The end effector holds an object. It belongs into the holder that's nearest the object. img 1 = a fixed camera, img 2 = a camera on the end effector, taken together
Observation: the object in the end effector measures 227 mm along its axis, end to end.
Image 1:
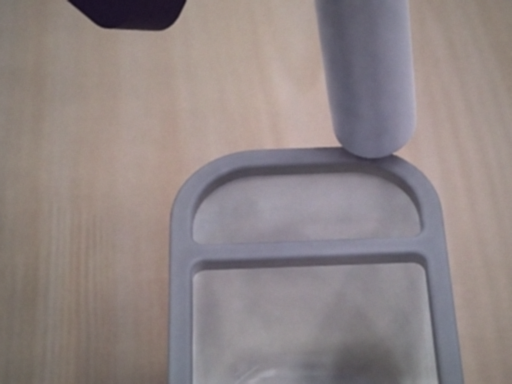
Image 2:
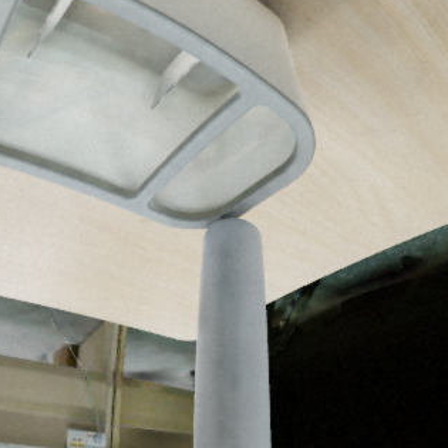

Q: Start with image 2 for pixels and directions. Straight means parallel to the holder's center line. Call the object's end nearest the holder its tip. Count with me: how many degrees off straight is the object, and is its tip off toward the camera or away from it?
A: 7 degrees, away from the camera.
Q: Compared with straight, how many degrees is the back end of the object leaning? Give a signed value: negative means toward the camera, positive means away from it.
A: -7°
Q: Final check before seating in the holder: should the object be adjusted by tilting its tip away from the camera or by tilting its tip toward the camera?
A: It should be adjusted by tilting its tip 7° toward the camera.
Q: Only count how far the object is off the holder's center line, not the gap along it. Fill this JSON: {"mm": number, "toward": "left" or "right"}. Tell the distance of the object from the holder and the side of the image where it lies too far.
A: {"mm": 3.7, "toward": "right"}
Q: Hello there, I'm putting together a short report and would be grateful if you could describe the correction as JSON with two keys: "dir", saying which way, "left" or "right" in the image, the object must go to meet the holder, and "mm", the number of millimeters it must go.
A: {"dir": "left", "mm": 3.7}
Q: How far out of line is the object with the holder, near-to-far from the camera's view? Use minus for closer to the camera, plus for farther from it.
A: +31.1 mm
